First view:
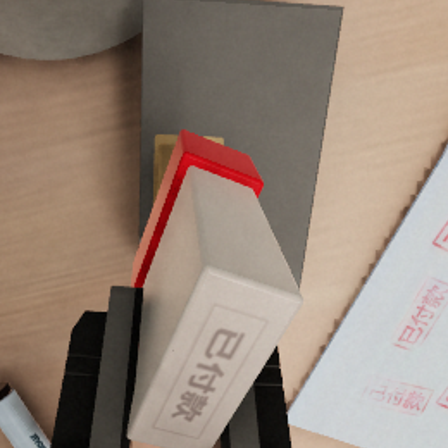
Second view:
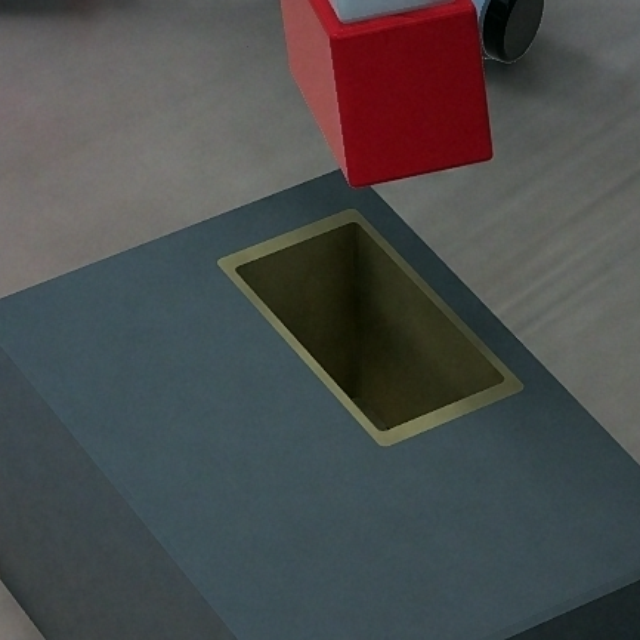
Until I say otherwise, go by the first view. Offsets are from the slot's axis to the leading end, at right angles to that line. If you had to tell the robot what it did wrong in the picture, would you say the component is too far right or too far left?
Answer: I'd say it's too far left.
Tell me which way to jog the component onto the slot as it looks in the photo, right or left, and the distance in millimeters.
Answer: Right, 2.1 millimeters
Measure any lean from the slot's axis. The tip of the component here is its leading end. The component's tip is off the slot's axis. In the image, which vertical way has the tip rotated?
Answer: Up
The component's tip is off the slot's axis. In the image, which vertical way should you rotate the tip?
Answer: Down
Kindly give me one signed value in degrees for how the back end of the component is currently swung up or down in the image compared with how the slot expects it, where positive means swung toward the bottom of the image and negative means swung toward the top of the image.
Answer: +13.7°
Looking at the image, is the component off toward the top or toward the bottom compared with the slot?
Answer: It's off toward the top of the image.
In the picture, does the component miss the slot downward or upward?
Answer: It misses upward in the picture.
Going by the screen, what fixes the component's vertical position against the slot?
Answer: Bring it lower
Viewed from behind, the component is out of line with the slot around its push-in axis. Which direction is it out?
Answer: Clockwise
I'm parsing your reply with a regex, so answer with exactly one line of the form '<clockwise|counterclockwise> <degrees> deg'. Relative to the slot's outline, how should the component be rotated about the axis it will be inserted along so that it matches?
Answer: counterclockwise 17.5 deg
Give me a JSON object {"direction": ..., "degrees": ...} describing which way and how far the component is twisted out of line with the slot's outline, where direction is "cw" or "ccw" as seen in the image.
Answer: {"direction": "cw", "degrees": 17.5}
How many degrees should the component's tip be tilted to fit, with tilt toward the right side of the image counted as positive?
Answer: -1.7°
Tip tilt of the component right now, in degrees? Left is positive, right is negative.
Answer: -1.7°
